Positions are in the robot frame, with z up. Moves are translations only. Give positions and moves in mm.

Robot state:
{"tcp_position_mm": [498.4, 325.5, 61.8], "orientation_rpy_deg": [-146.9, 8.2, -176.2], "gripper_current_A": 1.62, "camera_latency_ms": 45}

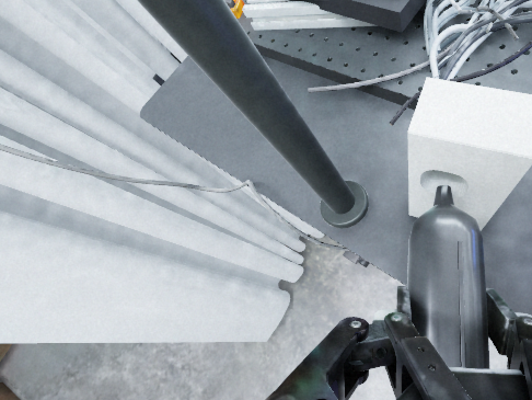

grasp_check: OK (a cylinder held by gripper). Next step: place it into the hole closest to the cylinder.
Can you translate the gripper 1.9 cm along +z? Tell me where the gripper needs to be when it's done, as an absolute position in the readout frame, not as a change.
[498.4, 325.5, 80.8]
